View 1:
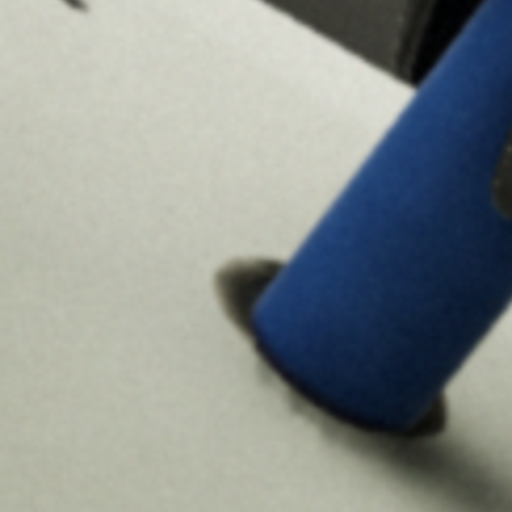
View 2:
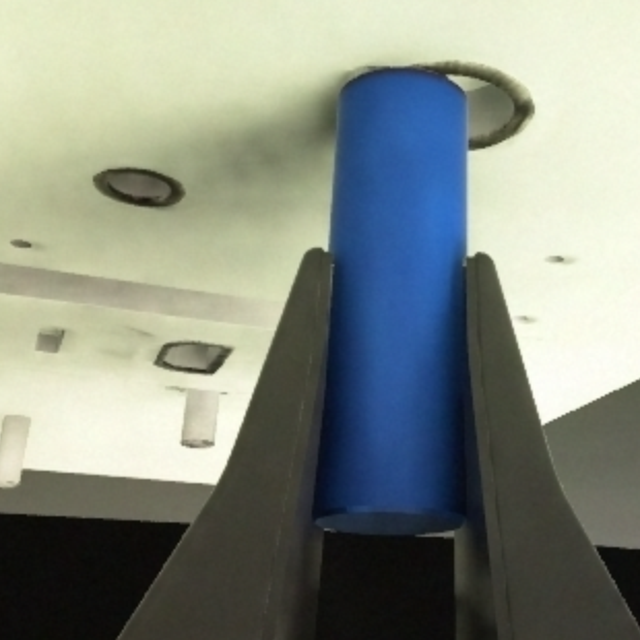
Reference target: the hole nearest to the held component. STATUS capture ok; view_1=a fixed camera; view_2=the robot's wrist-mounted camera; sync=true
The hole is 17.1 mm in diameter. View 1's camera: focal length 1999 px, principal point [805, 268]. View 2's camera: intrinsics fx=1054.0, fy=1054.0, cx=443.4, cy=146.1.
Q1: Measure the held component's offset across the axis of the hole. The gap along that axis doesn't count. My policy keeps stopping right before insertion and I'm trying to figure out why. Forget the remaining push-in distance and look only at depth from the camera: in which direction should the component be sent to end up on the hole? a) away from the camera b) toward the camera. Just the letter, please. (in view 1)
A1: a
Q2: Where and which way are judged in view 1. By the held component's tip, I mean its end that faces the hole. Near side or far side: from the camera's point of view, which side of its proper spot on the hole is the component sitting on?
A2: Near side
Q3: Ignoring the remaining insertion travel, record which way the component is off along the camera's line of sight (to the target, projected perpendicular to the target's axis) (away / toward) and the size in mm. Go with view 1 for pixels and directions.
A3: Toward, 7 mm
